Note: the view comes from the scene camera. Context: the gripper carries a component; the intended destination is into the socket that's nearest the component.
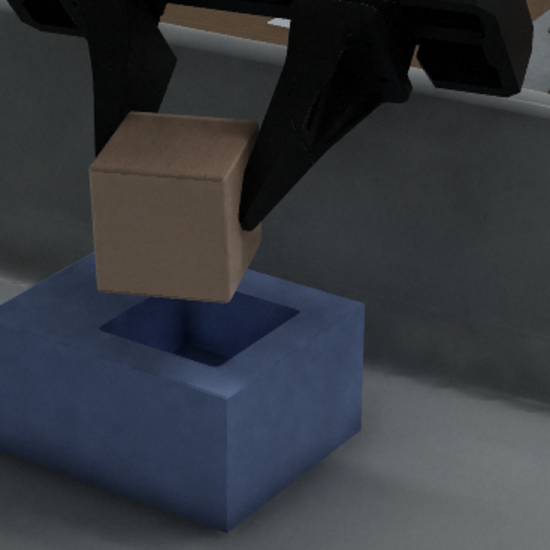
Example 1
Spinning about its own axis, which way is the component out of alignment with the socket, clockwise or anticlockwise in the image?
It's out anticlockwise.
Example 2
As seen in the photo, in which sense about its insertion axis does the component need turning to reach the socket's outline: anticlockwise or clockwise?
clockwise
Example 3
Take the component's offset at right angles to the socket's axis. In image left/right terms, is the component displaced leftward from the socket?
Yes
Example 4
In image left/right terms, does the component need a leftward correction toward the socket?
No
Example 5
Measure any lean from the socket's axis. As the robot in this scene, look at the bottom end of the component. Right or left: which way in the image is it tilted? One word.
right
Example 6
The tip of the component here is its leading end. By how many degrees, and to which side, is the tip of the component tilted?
2° to the right
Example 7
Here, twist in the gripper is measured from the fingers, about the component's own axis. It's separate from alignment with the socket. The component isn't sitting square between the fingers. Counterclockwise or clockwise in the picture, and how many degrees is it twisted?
Counterclockwise, 9°
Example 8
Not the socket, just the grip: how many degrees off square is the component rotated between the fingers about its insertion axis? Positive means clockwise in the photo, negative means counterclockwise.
-9°
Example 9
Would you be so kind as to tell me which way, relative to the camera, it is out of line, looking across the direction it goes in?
Toward the camera
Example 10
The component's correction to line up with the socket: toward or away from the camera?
Away
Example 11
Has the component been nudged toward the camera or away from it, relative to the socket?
Toward it
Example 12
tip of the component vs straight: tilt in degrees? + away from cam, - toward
+2°
